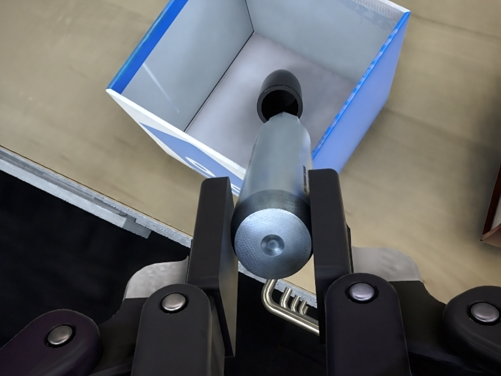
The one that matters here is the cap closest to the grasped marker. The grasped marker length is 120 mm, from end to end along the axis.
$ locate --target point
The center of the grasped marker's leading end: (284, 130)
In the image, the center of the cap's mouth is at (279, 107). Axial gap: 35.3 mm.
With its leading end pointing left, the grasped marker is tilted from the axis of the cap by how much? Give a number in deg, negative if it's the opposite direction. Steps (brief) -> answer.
Leading end at (284, 130)
50 mm back along its center line: (280, 164)
If it were straight, that would be at (281, 178)
The difference has a component of 2.3 px left
At about 2.95 px/mm, that's 2.3 / 2.95 = 0.8 mm
Its back end leans asin(0.8 / 50) = 1° that way, so its leading end points right
Answer: -1
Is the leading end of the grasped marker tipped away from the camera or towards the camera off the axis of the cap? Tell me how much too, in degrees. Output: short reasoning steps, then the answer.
Leading end at (284, 130)
50 mm back along its center line: (280, 164)
If it were straight, that would be at (281, 178)
The difference has a component of 14.4 px towards the camera
At about 2.72 px/mm, that's 14.4 / 2.72 = 5.3 mm
Its back end leans asin(5.3 / 50) = 6° that way, so its leading end points away from the camera
Answer: 6 degrees away
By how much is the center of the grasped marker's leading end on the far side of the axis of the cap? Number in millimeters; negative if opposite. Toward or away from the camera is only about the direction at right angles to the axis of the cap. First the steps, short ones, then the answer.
Leading end at (284, 130), cap at (279, 107)
Gap along the axis ≈ 35.3 mm
Pushed straight in, it lands at (285, 106)
Its miss has a component of 1.4 px towards the camera
Scale that way ≈ 2.03 px/mm
Offset = 1.4 / 2.03 = 0.7 mm
Answer: -0.7
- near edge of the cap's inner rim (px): (280, 89)
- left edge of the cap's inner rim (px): (261, 106)
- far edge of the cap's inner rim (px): (278, 125)
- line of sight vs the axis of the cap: 17 degrees
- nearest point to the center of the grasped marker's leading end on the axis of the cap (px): (277, 132)
